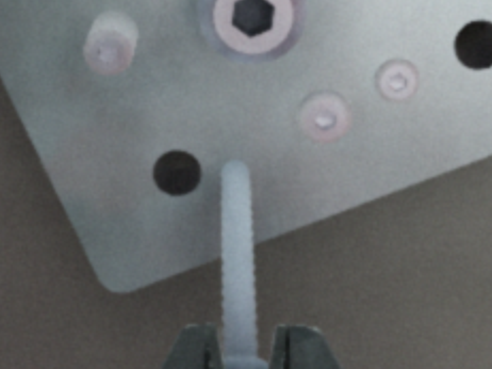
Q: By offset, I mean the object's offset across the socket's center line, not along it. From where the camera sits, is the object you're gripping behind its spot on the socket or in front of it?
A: In front
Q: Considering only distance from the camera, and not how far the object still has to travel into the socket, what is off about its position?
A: It is too close to the camera
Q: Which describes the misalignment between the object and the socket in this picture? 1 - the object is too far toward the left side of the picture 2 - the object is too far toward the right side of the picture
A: 2
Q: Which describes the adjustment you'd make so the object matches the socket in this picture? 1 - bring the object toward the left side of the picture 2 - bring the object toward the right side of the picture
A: 1
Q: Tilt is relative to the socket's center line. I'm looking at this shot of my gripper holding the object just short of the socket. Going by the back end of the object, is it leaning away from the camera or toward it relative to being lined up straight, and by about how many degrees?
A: Away from the camera, 13°
